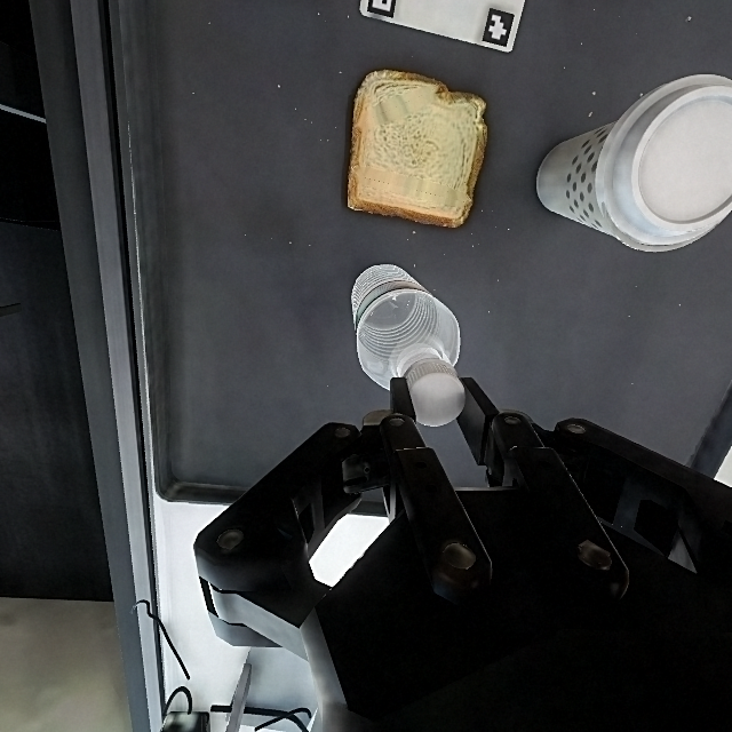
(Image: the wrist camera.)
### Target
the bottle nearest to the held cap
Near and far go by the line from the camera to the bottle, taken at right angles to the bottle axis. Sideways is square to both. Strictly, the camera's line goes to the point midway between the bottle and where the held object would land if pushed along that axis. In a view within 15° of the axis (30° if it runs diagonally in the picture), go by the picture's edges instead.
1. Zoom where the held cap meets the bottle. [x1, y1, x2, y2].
[380, 310, 500, 430]
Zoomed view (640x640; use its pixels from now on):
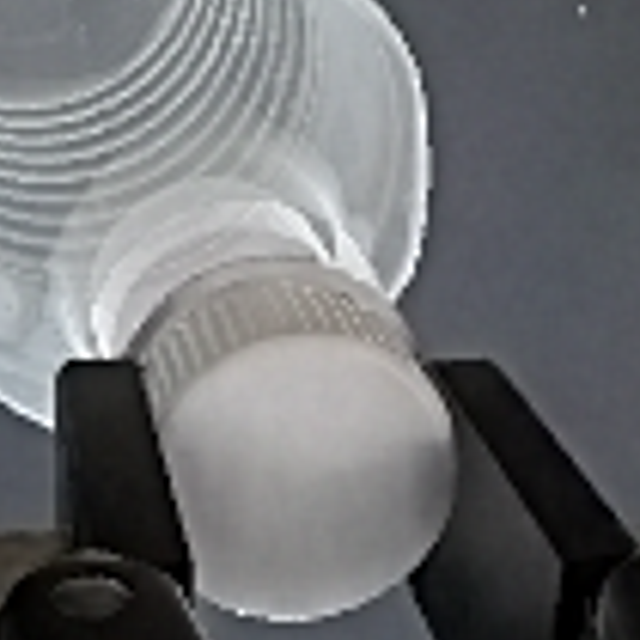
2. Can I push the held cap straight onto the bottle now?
Not yet. Shift the held cap 4.6 mm toward the viewer. Then guide it straight on.
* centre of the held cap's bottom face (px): [264, 401]
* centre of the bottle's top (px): [234, 346]
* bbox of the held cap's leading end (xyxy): [106, 252, 421, 541]
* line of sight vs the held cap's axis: 26 degrees
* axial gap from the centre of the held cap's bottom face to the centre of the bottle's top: 2.8 mm
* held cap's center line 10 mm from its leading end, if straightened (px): [289, 452]
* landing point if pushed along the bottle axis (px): [257, 387]
